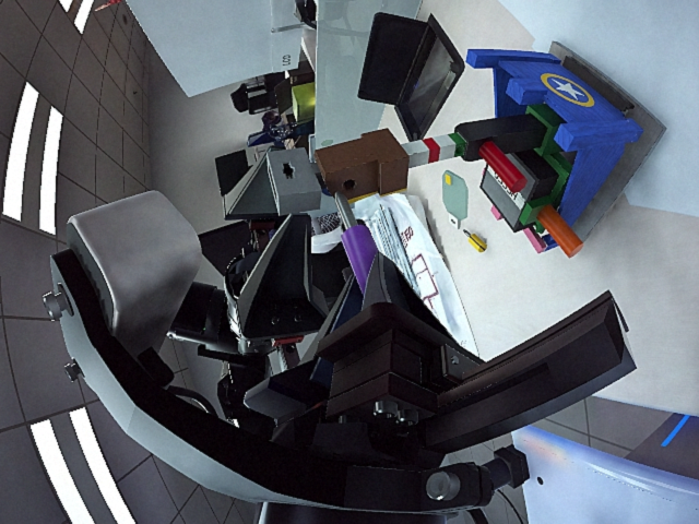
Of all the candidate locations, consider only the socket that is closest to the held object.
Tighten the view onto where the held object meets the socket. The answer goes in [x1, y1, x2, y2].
[270, 150, 380, 260]
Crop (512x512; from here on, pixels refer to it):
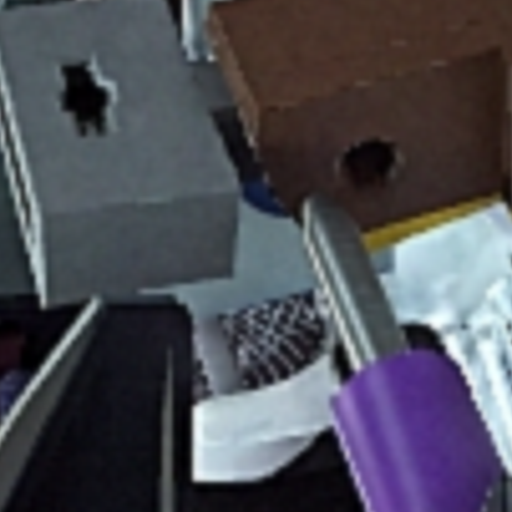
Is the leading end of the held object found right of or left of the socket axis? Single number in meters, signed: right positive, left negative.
-0.008
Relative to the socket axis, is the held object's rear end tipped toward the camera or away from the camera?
Away
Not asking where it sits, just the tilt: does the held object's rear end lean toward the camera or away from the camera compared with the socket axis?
Away
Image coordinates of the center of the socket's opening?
(368, 165)
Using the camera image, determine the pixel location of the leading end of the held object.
(315, 202)
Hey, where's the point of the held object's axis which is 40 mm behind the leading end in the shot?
(424, 463)
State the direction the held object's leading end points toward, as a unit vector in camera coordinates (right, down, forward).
[-0.32, -0.83, 0.46]
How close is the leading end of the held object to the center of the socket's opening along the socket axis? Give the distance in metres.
0.004 m
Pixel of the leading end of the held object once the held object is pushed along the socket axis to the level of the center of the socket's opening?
(305, 180)
